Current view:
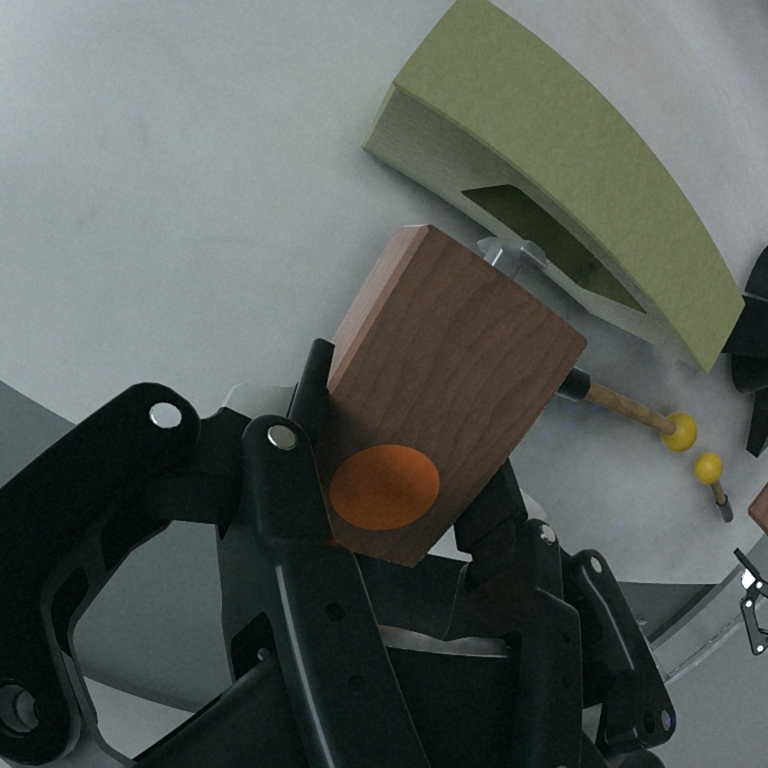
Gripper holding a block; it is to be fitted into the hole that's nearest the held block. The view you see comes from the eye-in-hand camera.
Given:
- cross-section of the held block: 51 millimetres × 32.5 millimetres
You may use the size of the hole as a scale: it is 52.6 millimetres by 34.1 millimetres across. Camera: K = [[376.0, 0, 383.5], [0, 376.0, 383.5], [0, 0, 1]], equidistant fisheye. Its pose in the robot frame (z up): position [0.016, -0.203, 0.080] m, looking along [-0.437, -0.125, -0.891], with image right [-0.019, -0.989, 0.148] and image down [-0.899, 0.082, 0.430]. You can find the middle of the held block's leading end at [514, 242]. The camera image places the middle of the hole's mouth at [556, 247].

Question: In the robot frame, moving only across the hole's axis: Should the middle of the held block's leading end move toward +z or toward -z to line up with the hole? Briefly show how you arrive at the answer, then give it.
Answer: Move to the right ≈ 9.9 mm, along [-0.46, -0.74, 0.48]
Move further from the camera ≈ 4.1 mm, along [-0.25, -0.41, -0.88]
z: 9.9 × 0.48 + 4.1 × -0.88 = 1.1 mm
Final answer: +z
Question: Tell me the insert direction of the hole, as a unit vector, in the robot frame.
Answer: [0.85, -0.53, 0.00]
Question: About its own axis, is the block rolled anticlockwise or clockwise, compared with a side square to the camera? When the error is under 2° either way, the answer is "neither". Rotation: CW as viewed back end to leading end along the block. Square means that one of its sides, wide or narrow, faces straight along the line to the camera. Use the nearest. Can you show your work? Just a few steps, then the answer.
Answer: Across its leading end, its midline runs from [505, 235] to [523, 249]
Square to the camera, that would run from [504, 236] to [525, 249]
So it's rolled about 24° clockwise
Final answer: Clockwise
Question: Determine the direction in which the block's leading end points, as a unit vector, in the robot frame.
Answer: [0.85, -0.53, -0.02]
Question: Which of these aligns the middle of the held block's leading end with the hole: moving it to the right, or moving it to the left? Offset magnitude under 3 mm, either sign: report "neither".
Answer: Right
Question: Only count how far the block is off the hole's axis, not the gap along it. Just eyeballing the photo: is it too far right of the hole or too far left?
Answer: It's too far left.
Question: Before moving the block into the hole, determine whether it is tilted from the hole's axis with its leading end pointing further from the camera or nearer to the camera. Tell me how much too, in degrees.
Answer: 1° further
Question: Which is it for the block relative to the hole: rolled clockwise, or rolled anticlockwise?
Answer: Anticlockwise
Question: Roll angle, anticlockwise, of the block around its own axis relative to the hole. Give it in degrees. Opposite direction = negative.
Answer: 2
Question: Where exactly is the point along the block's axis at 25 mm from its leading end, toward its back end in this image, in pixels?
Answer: [464, 323]
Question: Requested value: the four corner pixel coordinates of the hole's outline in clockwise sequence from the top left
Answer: [458, 191], [512, 183], [649, 315], [579, 287]
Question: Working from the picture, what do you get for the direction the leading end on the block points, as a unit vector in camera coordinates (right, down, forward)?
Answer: [0.50, -0.82, -0.28]
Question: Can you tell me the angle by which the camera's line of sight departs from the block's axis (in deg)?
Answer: 78
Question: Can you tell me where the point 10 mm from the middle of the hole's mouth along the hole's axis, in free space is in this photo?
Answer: [537, 278]
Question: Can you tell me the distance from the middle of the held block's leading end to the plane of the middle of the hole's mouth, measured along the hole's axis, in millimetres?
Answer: 6.0
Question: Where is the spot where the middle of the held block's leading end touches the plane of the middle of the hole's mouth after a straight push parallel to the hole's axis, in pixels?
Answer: [526, 224]
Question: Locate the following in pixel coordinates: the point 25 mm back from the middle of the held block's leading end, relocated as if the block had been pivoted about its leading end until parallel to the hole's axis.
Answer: [464, 322]
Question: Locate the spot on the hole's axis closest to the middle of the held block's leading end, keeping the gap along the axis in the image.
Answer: [545, 265]
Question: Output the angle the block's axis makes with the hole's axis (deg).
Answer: 1
